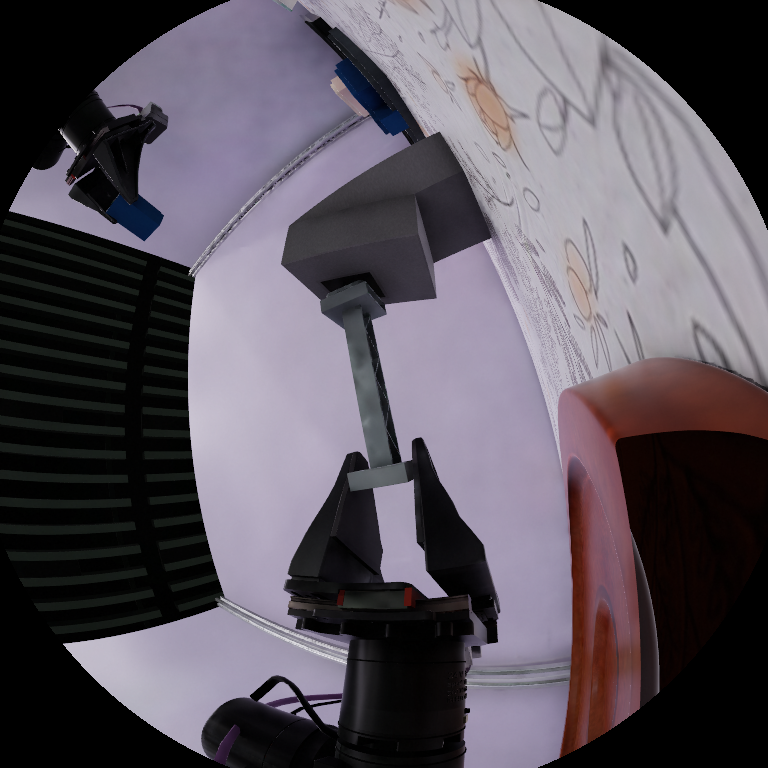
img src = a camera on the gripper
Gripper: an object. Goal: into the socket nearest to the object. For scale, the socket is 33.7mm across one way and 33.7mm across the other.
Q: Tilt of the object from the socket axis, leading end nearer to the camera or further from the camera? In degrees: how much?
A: 6° further
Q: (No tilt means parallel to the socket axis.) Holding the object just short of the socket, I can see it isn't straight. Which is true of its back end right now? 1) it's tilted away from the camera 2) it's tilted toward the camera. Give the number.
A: 2
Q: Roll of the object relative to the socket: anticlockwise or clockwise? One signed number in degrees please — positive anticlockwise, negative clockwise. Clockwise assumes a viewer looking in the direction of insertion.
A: 4
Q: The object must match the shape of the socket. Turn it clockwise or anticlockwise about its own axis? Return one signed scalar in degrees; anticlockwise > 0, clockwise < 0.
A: -4
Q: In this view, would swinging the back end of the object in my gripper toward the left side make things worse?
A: No
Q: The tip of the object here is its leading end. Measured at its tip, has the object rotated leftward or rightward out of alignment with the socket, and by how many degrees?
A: Leftward, 11°
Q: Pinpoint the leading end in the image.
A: (352, 295)
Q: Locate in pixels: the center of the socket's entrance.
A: (354, 289)
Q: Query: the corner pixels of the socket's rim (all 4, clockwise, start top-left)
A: (320, 282), (369, 272), (385, 297), (341, 303)
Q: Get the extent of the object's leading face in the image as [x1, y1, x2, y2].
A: [324, 278, 378, 311]
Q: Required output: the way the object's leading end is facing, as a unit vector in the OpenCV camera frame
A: [-0.20, -0.94, 0.27]
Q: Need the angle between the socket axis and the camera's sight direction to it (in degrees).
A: 60
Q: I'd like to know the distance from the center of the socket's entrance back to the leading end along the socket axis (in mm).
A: 5
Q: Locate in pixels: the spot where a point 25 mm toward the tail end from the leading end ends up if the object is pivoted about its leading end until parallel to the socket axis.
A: (350, 330)
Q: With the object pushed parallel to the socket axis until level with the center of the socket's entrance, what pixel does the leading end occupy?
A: (352, 289)
